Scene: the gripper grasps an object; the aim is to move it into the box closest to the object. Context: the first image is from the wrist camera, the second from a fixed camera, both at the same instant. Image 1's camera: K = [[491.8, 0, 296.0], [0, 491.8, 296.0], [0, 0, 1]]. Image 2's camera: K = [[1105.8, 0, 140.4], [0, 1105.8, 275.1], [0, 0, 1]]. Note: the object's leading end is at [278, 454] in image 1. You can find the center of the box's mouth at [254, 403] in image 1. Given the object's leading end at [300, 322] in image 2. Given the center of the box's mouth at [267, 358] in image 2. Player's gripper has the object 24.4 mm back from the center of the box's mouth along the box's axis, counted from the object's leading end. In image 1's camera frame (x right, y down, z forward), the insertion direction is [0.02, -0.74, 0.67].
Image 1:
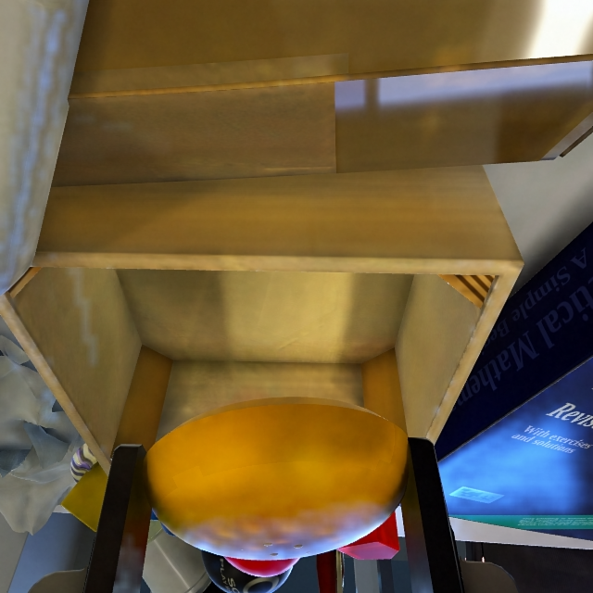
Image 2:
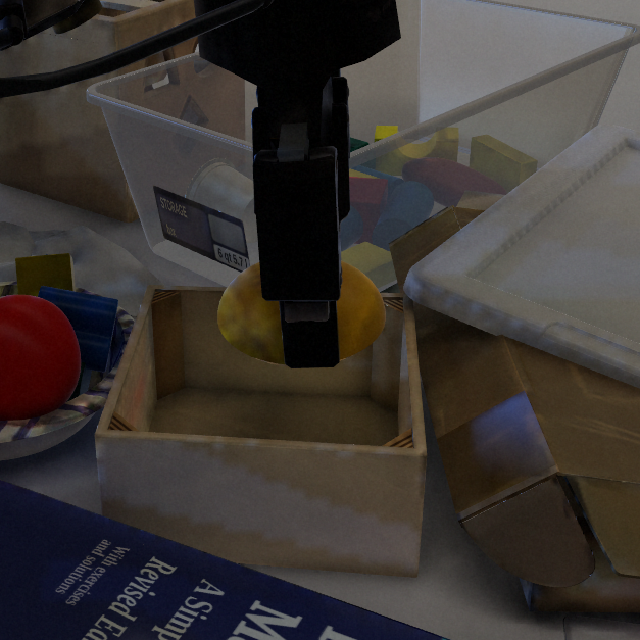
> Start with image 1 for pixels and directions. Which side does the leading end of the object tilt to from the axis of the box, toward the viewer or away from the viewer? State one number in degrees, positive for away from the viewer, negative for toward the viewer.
-1
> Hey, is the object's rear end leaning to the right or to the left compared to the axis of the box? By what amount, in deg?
right, 5 deg
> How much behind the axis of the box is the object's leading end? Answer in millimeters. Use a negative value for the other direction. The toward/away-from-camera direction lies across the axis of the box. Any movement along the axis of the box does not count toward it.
-16
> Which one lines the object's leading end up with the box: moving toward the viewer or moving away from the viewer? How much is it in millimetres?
away, 16 mm
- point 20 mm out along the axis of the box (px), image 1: [249, 461]
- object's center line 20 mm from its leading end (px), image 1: [283, 532]
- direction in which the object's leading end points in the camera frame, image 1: [-0.08, -0.76, 0.65]
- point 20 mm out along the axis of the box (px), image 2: [267, 319]
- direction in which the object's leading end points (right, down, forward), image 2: [0.10, 0.84, 0.53]
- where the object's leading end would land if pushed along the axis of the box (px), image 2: [300, 370]
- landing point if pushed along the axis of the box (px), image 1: [282, 378]
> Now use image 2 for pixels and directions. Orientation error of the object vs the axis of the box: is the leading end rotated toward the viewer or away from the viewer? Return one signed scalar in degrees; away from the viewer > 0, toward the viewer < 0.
+5
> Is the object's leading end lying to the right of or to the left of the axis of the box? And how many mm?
right, 14 mm
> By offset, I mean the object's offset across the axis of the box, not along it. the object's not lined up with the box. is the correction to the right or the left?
to the left
